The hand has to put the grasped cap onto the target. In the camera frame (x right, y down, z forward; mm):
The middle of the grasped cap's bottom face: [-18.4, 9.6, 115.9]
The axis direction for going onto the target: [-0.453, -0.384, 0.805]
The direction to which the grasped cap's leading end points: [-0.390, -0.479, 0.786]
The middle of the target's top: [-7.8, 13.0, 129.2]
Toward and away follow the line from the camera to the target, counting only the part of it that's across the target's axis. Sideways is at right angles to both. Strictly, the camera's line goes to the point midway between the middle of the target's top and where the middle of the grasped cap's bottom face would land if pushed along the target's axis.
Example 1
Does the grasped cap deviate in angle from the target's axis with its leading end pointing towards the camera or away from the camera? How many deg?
towards, 3°
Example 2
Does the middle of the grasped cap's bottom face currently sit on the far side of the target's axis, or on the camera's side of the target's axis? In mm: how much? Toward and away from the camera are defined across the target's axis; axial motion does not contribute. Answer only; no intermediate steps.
camera's side, 14.7 mm
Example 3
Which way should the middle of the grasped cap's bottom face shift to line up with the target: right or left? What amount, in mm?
right, 7.9 mm
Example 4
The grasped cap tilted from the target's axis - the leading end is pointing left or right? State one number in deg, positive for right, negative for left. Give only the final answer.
6
